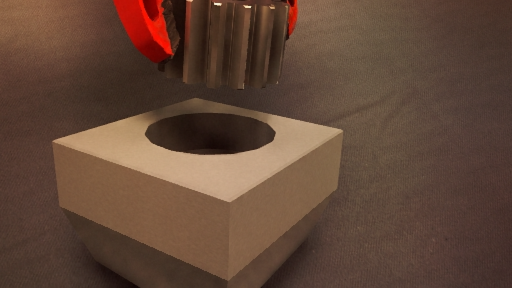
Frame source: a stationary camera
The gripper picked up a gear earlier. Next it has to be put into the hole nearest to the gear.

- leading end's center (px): x=220, y=72
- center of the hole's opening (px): x=211, y=131
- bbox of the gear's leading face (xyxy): [157, 58, 280, 90]
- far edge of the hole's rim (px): x=211, y=112
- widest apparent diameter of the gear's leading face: 123 px
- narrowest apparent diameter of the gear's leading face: 30 px
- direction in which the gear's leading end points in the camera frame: [-0.10, 0.92, 0.37]
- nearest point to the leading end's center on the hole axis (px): x=211, y=76
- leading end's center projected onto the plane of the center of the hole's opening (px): x=219, y=125
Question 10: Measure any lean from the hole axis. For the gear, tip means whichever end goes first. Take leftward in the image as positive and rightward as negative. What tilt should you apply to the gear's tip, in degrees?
-3°
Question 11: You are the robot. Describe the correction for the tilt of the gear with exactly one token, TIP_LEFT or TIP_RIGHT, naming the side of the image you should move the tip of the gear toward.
TIP_RIGHT
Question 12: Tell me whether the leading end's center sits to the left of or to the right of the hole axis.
right
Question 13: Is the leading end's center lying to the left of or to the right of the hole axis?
right
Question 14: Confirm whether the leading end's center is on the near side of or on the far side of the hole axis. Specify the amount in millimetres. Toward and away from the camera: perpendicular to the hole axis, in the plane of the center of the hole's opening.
far side, 6.1 mm
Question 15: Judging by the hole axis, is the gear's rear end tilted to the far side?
no
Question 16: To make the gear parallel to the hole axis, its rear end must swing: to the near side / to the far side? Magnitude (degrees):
far side, 2°
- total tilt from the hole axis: 4°
